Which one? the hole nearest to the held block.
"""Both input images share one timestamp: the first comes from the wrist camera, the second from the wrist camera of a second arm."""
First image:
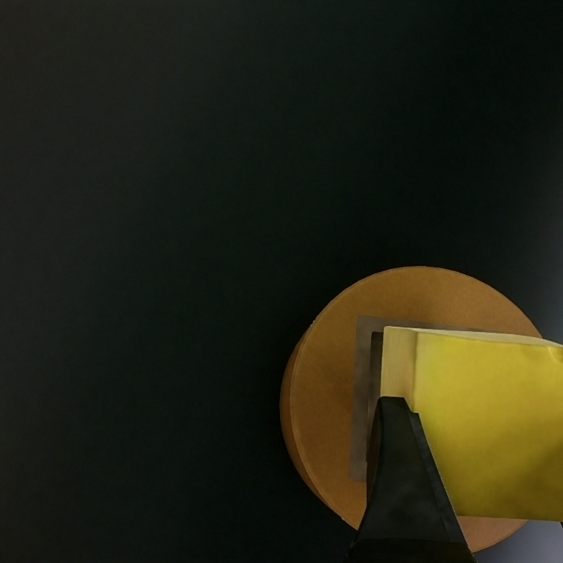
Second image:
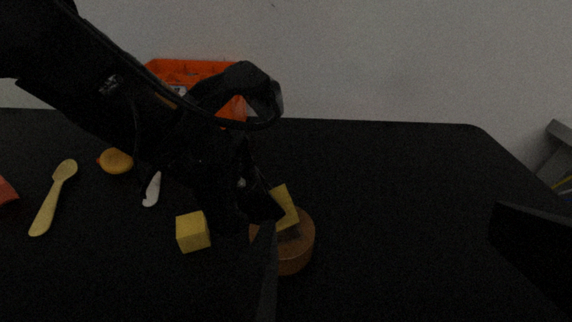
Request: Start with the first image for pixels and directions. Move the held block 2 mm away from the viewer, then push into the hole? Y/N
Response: No. Tilt the held block's back end 12 degrees toward the top of the picture and 7 degrees away from the viewer, pivoting on its leading end. Then make that move, and slide it straight in.
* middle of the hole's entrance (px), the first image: [431, 402]
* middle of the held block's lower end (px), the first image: [446, 397]
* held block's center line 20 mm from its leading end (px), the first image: [473, 414]
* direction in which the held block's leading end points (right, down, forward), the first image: [0.01, 0.03, 1.00]
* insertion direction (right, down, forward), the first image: [-0.08, 0.25, 0.96]
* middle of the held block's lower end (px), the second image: [281, 217]
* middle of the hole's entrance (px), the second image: [282, 228]
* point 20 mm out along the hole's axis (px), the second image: [282, 217]
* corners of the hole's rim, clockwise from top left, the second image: [263, 220], [291, 213], [301, 236], [271, 245]
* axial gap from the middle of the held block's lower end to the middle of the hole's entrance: 18 mm
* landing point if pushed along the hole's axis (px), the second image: [281, 226]
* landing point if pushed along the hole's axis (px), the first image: [423, 400]

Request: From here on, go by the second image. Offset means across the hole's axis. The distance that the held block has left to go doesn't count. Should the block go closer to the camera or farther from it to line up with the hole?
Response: Closer
